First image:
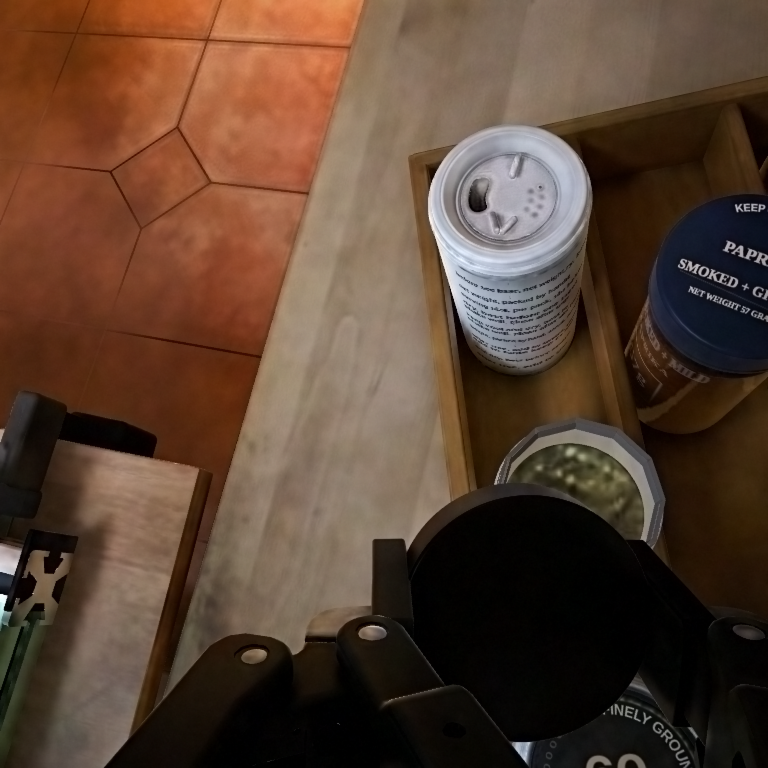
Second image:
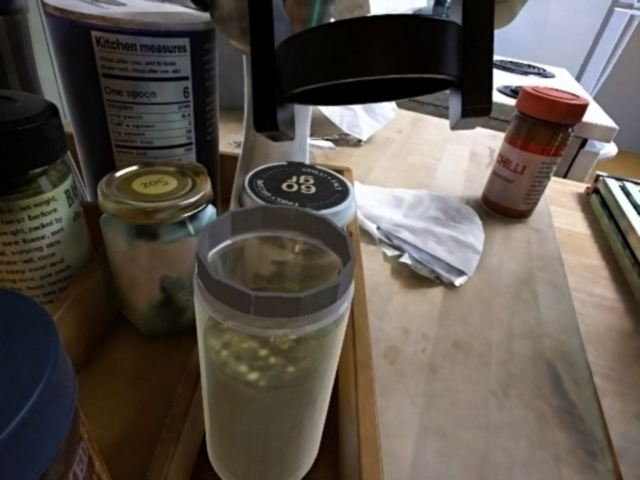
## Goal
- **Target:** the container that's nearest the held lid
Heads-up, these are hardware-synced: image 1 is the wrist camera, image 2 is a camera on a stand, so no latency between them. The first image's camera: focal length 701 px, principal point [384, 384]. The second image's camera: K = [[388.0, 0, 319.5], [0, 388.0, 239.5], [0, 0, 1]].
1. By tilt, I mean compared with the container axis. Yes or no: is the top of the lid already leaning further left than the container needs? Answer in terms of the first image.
no

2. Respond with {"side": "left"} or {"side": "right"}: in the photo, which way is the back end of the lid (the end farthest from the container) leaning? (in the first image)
{"side": "right"}
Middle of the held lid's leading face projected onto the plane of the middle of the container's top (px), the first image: [517, 596]
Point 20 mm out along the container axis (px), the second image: [283, 179]
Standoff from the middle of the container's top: 38 mm
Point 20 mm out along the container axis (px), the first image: [582, 487]
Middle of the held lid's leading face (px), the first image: [512, 598]

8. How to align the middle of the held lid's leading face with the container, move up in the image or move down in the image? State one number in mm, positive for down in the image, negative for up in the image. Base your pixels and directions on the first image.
-26

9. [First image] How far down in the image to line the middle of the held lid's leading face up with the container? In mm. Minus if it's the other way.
-26

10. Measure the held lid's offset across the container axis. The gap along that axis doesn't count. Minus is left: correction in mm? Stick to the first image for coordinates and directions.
18 mm

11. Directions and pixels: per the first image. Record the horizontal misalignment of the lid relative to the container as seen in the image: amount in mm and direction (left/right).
18 mm left
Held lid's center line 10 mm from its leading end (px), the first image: [524, 616]
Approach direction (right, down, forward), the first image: [0.21, 0.28, 0.94]
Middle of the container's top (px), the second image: [278, 243]
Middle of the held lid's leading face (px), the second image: [368, 94]
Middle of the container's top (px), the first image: [578, 497]
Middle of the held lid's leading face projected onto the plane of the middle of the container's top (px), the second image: [346, 210]

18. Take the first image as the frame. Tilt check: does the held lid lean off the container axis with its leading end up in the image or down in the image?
Up
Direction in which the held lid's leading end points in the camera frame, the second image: [0.07, 0.97, 0.22]
